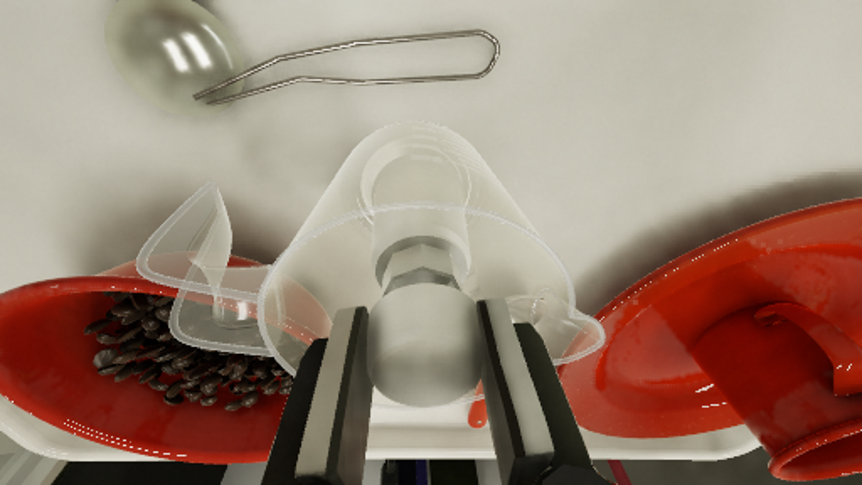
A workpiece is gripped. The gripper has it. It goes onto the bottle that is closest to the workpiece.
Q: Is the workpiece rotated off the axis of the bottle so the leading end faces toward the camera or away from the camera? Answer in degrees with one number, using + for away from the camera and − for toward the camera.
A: 4
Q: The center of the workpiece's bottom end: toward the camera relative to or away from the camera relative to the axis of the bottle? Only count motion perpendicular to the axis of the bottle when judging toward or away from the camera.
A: Toward
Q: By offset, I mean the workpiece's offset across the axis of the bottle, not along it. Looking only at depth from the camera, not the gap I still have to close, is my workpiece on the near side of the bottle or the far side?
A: It's on the near side.
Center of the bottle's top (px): [423, 297]
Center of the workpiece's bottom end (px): [425, 327]
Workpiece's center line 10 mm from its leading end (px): [426, 358]
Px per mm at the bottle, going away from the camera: 2.2
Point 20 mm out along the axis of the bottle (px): [425, 352]
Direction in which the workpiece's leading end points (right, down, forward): [-0.04, -0.54, 0.84]
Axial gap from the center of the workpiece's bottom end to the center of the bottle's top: 14.2 mm
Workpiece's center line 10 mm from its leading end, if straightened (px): [426, 360]
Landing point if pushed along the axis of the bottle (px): [423, 291]
